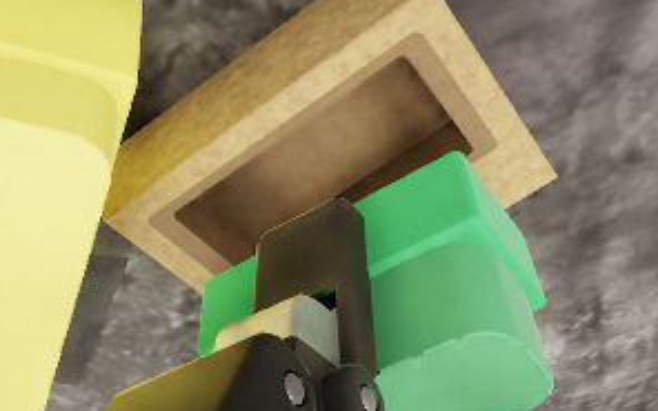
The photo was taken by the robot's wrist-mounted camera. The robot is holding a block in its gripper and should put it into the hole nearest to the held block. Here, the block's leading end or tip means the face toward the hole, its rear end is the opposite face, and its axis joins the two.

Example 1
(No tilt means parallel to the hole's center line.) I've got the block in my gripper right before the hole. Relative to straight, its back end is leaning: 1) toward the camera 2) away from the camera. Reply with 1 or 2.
2
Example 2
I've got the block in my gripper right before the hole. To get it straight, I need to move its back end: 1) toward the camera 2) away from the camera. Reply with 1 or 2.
1
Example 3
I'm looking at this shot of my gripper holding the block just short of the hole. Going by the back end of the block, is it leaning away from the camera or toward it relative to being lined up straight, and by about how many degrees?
Away from the camera, 3°
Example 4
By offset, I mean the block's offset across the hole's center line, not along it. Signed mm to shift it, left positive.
3.3 mm
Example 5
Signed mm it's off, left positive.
-3.3 mm
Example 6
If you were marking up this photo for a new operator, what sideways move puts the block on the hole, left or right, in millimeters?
Left, 3.3 mm
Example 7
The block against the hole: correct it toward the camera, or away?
toward the camera
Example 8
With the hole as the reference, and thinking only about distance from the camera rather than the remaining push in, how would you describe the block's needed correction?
Closer to the camera
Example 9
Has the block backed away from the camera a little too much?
Yes
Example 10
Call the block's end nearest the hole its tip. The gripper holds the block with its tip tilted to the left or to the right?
The tip is tilted to the right.
